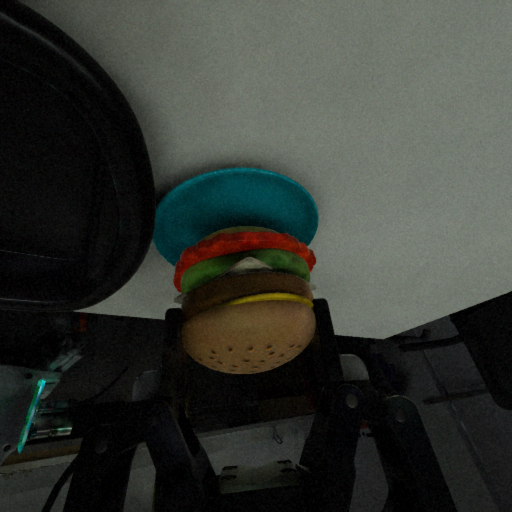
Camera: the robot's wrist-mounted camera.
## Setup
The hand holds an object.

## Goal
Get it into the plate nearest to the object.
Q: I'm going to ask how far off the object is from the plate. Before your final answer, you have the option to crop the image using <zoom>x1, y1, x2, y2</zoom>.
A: <zoom>90, 110, 400, 420</zoom>
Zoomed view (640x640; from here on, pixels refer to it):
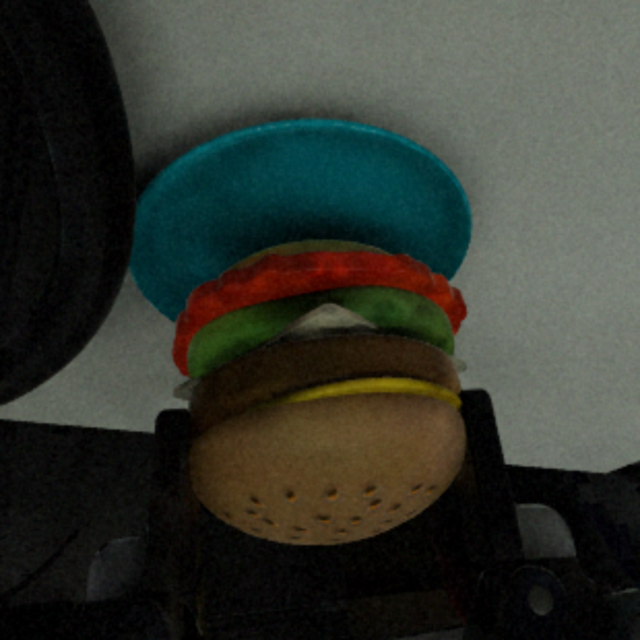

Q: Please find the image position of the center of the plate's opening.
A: (305, 264)

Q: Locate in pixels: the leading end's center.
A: (306, 299)

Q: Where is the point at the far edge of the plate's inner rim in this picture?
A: (315, 345)

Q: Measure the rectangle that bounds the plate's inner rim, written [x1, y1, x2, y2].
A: [132, 130, 461, 346]

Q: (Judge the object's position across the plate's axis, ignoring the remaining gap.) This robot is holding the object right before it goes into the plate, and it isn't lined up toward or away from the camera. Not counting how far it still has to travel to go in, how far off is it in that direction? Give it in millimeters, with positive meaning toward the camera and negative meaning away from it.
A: -6.3 mm

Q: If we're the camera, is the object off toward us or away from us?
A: away from us

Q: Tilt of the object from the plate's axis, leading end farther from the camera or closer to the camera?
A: closer

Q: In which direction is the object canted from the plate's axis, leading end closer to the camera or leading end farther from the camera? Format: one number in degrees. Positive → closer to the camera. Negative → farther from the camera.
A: +5
